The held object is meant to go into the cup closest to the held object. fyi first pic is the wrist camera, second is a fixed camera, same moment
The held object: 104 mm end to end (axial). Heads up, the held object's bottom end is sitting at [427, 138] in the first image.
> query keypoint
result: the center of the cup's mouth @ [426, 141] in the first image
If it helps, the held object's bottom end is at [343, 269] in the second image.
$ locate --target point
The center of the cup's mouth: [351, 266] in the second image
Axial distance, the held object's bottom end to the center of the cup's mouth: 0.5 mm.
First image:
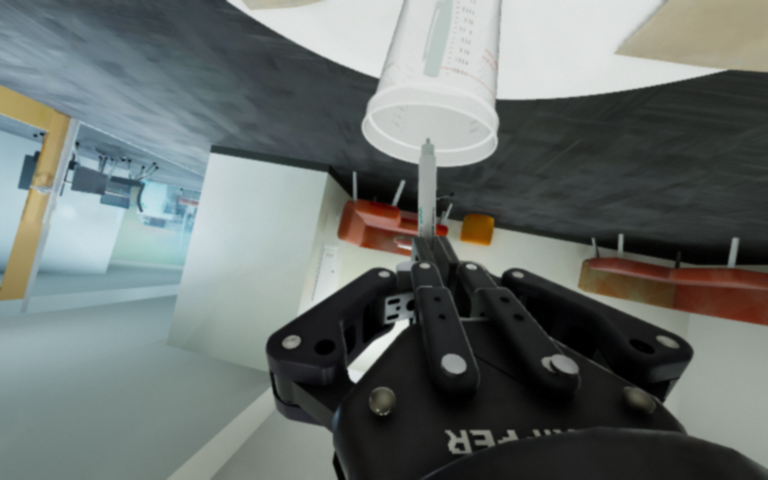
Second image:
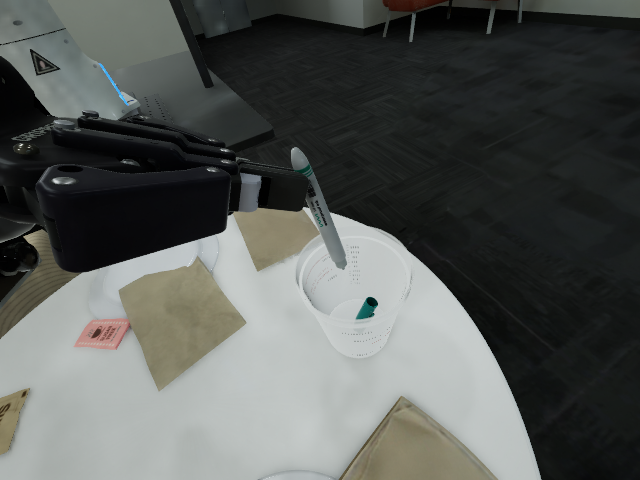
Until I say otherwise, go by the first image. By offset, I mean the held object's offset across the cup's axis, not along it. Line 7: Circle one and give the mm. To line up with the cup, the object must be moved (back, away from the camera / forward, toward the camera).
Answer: Back, away from the camera, 7 mm

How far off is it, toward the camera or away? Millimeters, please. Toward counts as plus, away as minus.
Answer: +7 mm

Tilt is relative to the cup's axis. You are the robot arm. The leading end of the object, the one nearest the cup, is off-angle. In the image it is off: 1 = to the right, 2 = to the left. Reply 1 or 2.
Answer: 2

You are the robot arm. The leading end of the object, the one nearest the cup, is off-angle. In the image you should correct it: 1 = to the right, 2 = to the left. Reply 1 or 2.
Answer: 1

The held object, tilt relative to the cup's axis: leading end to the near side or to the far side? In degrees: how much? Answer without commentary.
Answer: Far side, 7 degrees

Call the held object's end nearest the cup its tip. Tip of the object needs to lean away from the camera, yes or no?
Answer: No

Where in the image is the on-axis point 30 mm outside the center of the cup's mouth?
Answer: [419, 182]

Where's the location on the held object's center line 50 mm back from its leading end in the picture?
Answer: [426, 207]

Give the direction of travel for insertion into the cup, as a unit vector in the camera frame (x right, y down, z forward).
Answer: [0.19, -0.98, 0.06]

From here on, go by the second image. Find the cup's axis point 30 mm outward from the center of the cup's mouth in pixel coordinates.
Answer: [349, 240]

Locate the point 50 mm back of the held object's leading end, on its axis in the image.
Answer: [324, 222]

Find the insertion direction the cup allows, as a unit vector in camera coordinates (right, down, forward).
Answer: [0.14, 0.68, 0.72]

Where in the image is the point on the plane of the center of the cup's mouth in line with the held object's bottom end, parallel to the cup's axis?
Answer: [343, 269]

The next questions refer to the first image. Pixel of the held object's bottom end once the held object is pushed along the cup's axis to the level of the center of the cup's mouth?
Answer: [428, 137]

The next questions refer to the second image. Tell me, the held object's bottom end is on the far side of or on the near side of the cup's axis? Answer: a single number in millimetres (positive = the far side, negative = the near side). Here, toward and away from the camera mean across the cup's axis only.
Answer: -3

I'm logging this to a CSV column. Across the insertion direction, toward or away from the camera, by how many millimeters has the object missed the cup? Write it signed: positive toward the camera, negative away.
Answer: 3
